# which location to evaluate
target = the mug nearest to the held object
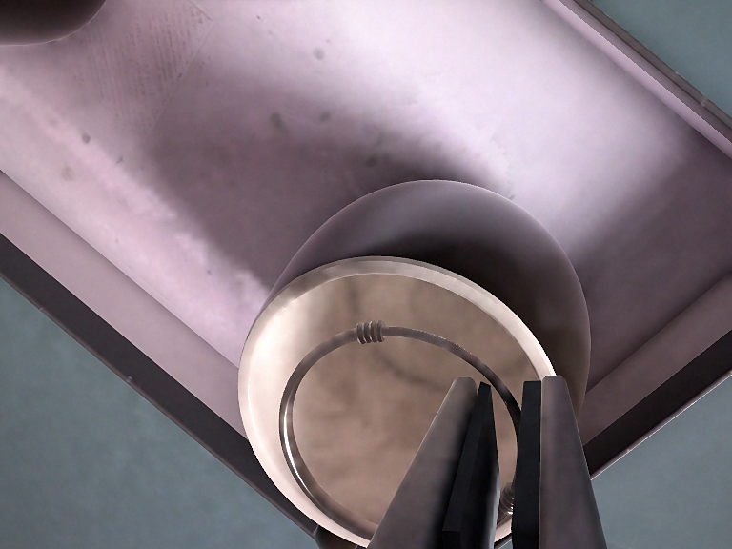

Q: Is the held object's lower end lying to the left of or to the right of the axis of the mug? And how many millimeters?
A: 3.8 mm right

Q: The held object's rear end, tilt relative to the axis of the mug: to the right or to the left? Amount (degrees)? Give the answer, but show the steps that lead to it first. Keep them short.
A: Leading end at (403, 433)
10 mm back along its center line: (391, 466)
If it were straight, that would be at (390, 464)
The difference has a component of 1.2 px to the right
At about 5.76 px/mm, that's 1.2 / 5.76 = 0.2 mm
Its rear end leans asin(0.2 / 10) = 1° that way, so its leading end points to the left
Final answer: 1° right

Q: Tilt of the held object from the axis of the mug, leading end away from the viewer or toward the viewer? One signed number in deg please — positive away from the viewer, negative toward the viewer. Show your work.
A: If it were straight, the held object would be seen about 35° from end-on
It's seen about 36° from end-on
Its rear end leans 36 - 35 = 1° away from the viewer, so its leading end points toward the viewer
Final answer: -1

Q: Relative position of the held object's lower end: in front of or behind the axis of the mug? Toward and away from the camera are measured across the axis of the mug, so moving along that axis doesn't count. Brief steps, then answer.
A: Leading end at (403, 433), mug at (388, 420)
Gap along the axis ≈ 10.8 mm
Pushed straight in, it lands at (415, 405)
Its miss has a component of 24.5 px toward the viewer
Scale that way ≈ 4.05 px/mm
Offset = 24.5 / 4.05 = 6.0 mm
Final answer: In front

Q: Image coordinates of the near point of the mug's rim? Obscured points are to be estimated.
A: (445, 287)

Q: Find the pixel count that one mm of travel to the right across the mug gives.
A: 4.8

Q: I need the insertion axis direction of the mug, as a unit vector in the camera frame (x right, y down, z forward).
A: [0.28, -0.31, 0.91]

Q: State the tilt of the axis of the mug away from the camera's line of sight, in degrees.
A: 35

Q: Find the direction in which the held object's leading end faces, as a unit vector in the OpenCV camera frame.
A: [0.27, -0.33, 0.91]

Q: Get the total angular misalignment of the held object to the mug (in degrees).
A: 2
